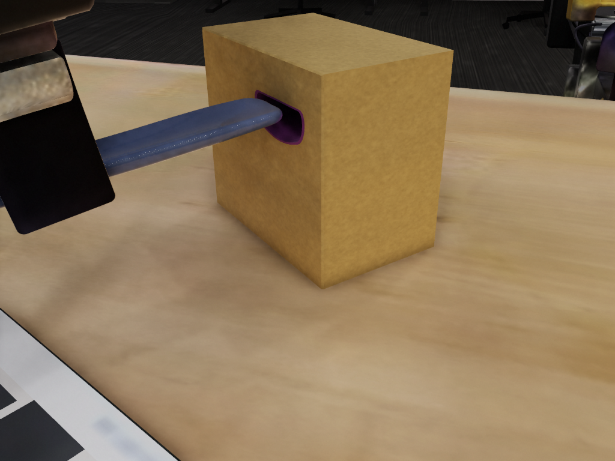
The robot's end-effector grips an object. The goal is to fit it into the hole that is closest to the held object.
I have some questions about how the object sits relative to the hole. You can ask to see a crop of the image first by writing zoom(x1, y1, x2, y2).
zoom(30, 0, 370, 340)
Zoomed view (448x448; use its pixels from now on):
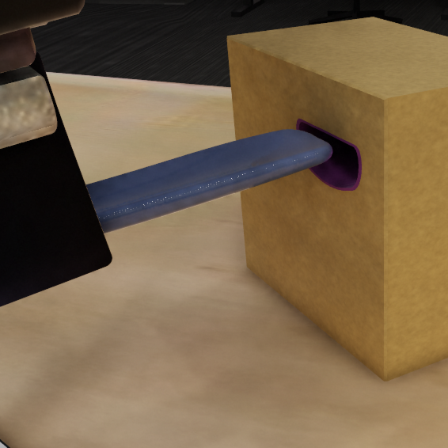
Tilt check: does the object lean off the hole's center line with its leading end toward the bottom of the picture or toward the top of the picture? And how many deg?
5 degrees up
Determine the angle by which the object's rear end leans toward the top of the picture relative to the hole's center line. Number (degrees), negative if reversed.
-5
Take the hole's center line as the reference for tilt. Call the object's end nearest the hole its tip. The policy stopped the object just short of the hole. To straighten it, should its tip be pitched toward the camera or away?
Its tip should be pitched away from the camera.
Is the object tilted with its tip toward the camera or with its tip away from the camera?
It's tilted 3° with its tip toward the camera.
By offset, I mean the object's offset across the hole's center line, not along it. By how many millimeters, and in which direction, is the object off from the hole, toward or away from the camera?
2.4 mm toward the camera
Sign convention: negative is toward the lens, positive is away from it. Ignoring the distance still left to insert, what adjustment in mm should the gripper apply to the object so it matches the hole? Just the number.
2.4
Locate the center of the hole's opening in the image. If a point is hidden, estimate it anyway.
(327, 158)
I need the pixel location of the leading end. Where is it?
(322, 142)
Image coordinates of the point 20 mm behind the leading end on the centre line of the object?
(233, 170)
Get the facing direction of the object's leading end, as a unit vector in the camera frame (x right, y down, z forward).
[0.84, -0.35, 0.42]
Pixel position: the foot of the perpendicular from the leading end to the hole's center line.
(320, 160)
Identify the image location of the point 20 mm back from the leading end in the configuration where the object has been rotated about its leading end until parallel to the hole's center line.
(233, 161)
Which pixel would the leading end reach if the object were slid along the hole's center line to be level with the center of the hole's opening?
(329, 141)
